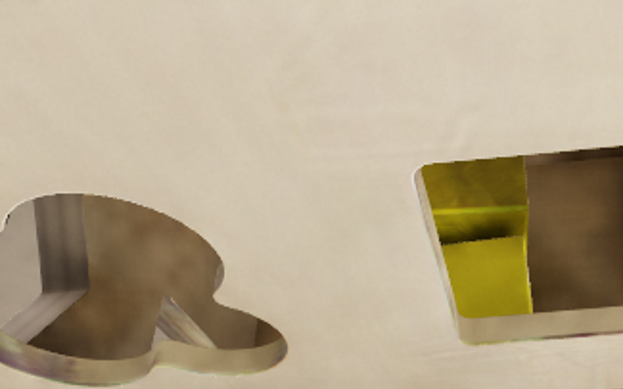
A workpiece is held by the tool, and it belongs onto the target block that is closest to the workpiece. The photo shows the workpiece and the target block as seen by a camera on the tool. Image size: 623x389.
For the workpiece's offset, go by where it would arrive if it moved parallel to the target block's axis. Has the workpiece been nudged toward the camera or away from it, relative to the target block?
Away from it
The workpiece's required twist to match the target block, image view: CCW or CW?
CW
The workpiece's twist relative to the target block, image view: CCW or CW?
CCW
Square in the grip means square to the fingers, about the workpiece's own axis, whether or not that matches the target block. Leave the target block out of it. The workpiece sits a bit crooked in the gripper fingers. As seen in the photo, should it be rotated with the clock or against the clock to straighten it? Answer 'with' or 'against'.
with
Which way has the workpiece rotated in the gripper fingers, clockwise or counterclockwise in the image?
Counterclockwise
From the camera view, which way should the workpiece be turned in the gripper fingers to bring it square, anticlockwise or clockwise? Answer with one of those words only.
clockwise
